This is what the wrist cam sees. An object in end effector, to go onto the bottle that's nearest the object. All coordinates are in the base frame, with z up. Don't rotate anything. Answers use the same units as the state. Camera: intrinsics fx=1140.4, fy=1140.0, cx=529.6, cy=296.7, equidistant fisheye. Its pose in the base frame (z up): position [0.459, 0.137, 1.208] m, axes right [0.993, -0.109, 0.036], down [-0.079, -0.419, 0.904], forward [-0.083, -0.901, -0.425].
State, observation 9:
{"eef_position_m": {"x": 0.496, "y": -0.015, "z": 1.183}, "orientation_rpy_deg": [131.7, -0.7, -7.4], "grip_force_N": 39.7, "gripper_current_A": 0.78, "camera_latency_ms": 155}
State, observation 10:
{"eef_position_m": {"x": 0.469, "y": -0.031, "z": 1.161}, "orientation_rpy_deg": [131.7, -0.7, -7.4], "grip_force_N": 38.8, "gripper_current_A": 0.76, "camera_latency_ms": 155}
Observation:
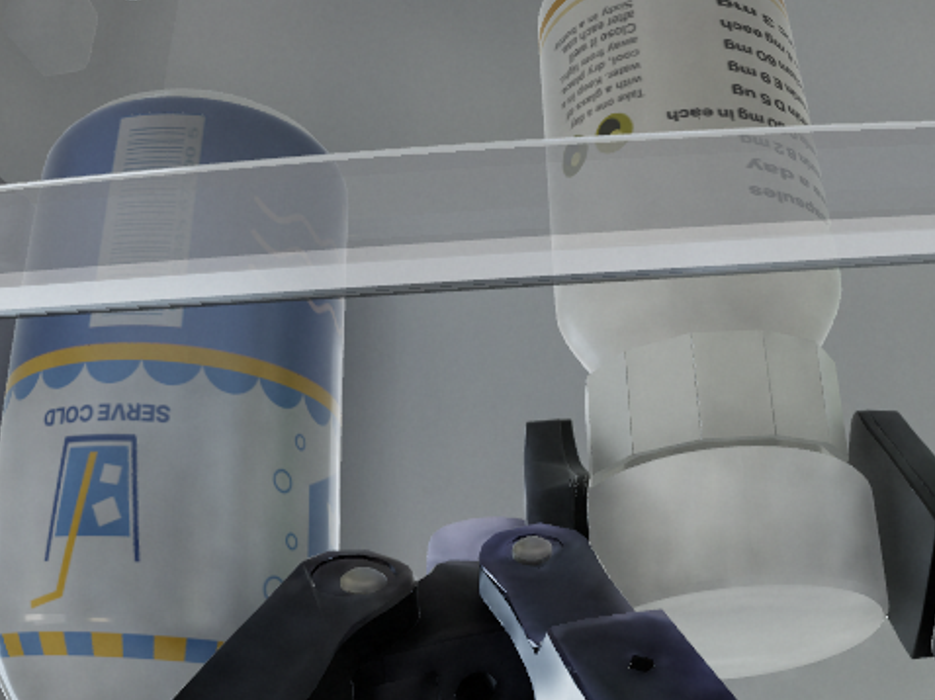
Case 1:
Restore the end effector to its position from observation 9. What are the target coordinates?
{"x": 0.496, "y": -0.015, "z": 1.183}
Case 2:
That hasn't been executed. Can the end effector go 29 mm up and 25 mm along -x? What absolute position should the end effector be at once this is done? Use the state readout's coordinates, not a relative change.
{"x": 0.444, "y": -0.031, "z": 1.190}
